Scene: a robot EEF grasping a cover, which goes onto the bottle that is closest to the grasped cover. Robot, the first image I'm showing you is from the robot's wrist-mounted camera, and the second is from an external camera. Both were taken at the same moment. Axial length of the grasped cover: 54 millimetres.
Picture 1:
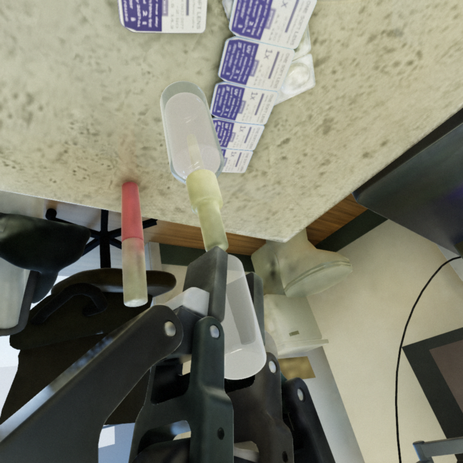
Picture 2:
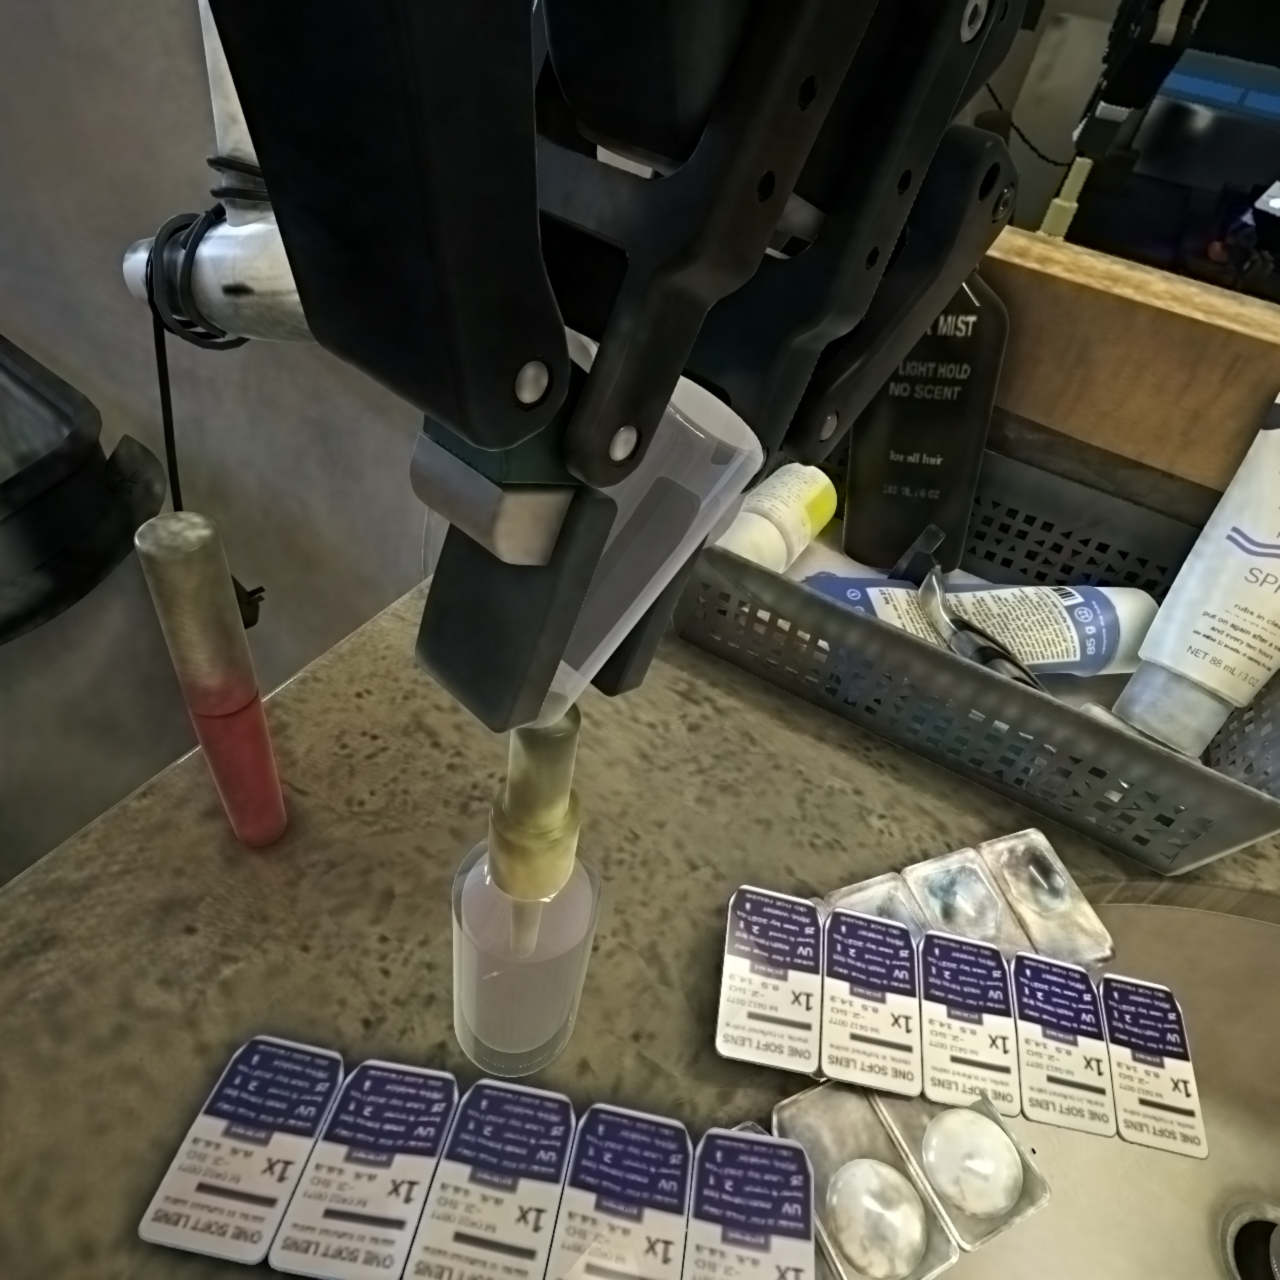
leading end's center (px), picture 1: (222, 270)
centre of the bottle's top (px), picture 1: (217, 249)
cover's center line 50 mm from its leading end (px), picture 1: (237, 356)
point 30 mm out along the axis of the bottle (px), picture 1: (230, 305)
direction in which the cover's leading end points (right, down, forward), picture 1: [-0.13, -0.53, 0.84]
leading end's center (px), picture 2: (511, 677)
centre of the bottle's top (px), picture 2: (547, 713)
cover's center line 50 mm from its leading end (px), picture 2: (685, 432)
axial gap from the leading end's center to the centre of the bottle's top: 9.2 mm
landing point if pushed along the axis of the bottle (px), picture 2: (510, 714)
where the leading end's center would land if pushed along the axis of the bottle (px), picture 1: (219, 254)
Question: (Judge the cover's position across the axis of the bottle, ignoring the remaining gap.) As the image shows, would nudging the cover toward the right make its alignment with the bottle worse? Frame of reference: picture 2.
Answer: No
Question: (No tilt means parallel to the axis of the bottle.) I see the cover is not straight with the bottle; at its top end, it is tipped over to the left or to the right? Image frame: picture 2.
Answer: It is tipped to the right.
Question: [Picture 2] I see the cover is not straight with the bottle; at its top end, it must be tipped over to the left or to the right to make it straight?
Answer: It must be tipped to the left.
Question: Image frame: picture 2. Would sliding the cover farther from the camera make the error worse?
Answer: No
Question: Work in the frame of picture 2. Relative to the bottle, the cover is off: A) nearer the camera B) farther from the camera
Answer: A
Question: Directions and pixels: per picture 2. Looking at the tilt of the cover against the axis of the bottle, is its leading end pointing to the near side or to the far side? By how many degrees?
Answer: near side, 5 degrees
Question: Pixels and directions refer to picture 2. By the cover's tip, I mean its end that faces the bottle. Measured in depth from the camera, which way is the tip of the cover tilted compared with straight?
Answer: Toward the camera
